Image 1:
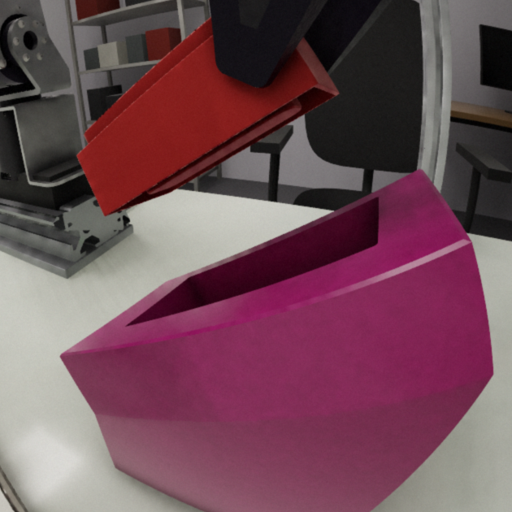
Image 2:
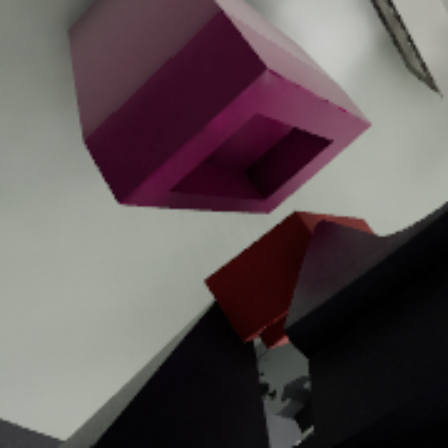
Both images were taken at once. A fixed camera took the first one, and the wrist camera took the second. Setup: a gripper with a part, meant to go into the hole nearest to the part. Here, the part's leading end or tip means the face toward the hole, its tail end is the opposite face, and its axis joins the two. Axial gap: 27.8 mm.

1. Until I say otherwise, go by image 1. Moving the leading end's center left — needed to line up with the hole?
yes
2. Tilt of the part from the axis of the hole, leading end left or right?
left
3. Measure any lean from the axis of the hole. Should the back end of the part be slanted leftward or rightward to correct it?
It should be slanted leftward.
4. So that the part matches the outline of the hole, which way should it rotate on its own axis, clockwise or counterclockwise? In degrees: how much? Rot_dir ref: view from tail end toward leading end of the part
1.1 degrees counterclockwise
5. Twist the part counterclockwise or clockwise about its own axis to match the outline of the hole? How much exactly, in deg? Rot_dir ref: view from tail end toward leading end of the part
1.1 degrees counterclockwise
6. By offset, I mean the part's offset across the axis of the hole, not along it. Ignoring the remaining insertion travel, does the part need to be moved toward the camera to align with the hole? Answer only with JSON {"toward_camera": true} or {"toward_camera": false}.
{"toward_camera": true}
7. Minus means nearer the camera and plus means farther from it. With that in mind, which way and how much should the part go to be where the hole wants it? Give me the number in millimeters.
-3.7 mm
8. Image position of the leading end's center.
[221, 155]
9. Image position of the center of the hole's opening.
[251, 268]
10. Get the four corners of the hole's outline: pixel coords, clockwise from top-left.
[124, 326], [189, 277], [378, 196], [377, 244]
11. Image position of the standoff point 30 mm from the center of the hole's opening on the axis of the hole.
[193, 158]
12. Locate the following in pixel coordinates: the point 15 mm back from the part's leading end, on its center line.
[193, 104]
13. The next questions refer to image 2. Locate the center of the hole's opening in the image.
[261, 164]
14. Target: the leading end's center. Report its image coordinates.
[293, 246]
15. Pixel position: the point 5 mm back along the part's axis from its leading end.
[303, 260]
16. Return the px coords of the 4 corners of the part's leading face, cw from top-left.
[202, 281], [294, 210], [363, 218], [292, 272]
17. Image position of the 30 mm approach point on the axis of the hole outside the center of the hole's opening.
[318, 239]
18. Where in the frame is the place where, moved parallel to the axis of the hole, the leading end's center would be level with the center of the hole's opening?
[241, 175]
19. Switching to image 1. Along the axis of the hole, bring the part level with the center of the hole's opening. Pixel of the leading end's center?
[272, 253]
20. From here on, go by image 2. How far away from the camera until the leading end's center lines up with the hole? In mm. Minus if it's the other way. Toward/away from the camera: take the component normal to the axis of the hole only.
+1.9
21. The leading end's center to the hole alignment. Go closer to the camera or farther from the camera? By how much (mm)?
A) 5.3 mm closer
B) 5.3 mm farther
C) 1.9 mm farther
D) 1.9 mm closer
C
